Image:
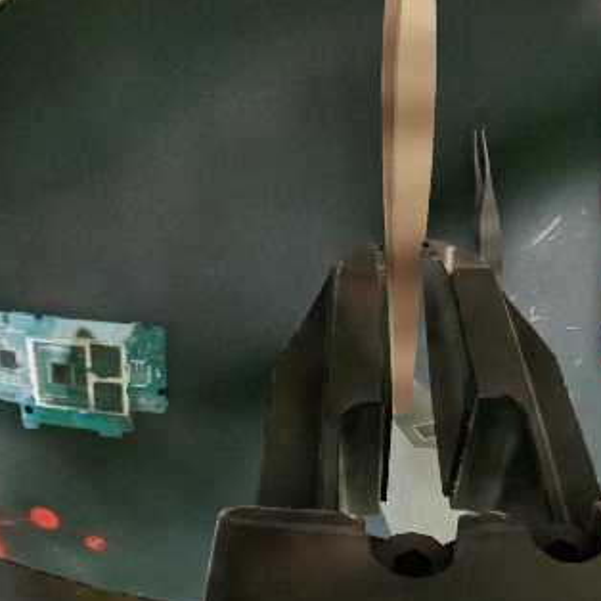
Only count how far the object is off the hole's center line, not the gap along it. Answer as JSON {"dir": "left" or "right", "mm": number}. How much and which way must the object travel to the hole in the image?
{"dir": "right", "mm": 9.1}
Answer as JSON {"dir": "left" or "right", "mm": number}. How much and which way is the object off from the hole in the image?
{"dir": "left", "mm": 9.1}
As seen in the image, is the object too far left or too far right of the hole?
Too far left
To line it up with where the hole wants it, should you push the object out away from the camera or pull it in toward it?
Pull in
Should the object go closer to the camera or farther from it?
Closer
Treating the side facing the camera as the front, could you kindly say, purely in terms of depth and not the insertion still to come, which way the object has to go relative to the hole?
Toward the front
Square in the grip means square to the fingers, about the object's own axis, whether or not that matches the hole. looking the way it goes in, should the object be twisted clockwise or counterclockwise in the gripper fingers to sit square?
clockwise
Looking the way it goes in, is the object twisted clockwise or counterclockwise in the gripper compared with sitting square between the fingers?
It's twisted counterclockwise in the gripper.
